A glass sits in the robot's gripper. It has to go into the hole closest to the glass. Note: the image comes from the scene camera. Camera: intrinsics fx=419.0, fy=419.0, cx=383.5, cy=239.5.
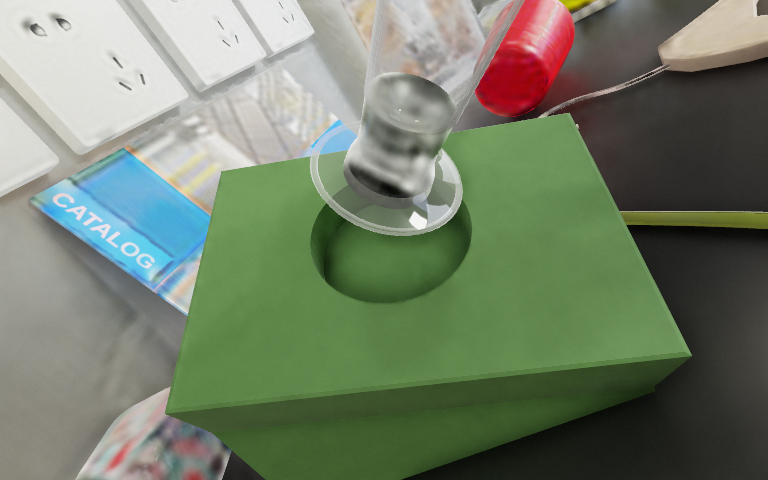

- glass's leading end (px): (388, 174)
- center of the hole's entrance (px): (388, 229)
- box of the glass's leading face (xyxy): [309, 123, 460, 237]
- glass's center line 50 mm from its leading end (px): (443, 9)
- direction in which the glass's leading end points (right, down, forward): [-0.23, 0.58, 0.78]
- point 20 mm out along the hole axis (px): (377, 185)
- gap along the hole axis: 9.8 mm
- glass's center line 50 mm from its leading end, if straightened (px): (351, 8)
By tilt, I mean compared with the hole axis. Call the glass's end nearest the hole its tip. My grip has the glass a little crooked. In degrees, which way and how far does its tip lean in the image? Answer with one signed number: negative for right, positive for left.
22°
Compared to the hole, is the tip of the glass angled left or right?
Left.
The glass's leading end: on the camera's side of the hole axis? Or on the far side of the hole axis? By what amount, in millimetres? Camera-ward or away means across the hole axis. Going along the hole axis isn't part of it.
far side, 13.2 mm
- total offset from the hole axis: 13.7 mm
